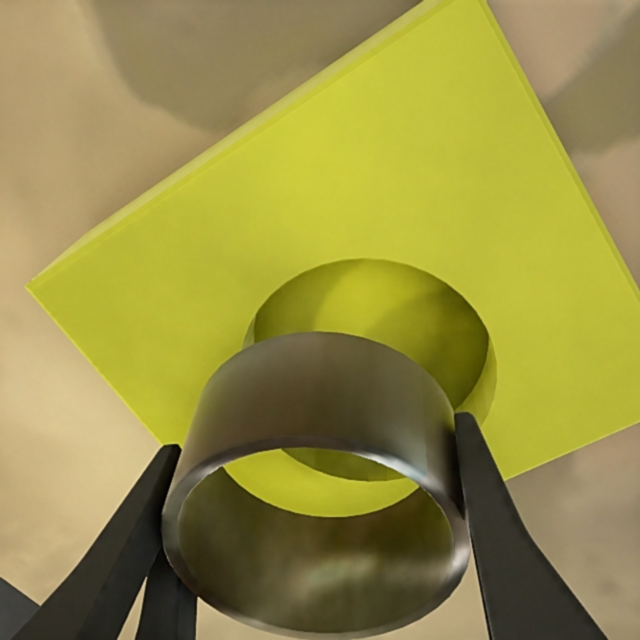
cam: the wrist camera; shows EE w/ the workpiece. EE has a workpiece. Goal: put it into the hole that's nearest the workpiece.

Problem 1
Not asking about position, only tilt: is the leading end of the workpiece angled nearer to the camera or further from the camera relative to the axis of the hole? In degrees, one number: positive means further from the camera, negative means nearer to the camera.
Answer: -8

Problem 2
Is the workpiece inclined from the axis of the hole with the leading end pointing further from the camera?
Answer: No

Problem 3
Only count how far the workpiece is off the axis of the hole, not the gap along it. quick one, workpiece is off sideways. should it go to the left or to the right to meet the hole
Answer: to the right

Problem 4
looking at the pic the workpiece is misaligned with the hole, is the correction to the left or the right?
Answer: to the right

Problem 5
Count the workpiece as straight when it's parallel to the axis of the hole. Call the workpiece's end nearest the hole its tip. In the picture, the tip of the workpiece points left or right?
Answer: left

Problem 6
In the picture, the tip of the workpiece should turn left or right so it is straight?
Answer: right

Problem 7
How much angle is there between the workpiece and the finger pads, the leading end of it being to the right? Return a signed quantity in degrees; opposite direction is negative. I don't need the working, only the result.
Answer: 0

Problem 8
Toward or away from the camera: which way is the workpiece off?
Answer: Away from the camera

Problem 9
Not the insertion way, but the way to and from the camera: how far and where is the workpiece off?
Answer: 6.3 mm too far from the camera

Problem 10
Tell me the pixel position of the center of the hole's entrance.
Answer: (366, 378)

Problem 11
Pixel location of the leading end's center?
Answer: (324, 437)

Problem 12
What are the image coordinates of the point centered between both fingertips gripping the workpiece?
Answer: (317, 444)

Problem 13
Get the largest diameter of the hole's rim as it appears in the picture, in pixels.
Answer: 257 px

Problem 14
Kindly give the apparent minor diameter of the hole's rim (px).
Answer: 222 px

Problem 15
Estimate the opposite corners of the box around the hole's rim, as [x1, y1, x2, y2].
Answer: [240, 259, 496, 481]

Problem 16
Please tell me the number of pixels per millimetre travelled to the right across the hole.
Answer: 4.4

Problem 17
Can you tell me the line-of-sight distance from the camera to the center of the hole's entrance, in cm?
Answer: 16.9 cm

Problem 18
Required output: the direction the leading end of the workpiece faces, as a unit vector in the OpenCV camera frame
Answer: [0.07, -0.56, 0.83]

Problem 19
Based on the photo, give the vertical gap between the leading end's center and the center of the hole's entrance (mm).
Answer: 16.2 mm

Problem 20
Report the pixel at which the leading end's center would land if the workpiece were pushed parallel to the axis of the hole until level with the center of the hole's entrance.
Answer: (331, 397)

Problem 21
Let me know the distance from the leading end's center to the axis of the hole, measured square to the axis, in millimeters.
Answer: 9.7 mm
